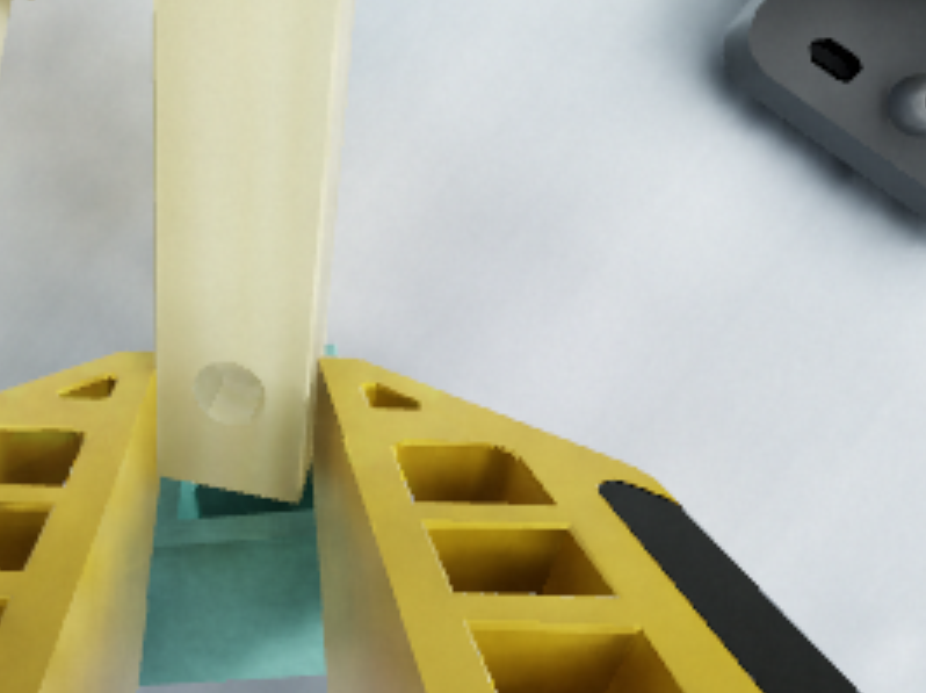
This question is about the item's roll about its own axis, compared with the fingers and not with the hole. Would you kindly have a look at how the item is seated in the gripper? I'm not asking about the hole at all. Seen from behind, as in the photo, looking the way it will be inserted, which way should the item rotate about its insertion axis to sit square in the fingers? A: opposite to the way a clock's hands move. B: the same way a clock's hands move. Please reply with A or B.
A
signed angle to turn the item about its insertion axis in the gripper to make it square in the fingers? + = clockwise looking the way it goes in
-13°
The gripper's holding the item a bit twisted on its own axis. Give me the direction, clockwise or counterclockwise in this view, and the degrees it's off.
Clockwise, 13°
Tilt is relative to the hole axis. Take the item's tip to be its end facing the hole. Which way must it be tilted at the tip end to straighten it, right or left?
right
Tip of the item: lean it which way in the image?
Right
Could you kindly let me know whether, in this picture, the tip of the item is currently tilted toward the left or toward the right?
The tip is tilted toward the left.
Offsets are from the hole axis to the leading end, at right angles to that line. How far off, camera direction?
8.7 mm too close to the camera.
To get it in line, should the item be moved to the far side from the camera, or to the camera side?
To the far side from the camera, 8.7 mm.
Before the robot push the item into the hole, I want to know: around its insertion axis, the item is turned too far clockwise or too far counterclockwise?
Too far clockwise
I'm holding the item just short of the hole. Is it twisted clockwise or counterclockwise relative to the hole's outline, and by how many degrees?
Clockwise, 13 degrees.
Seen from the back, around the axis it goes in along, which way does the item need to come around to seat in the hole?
Counterclockwise
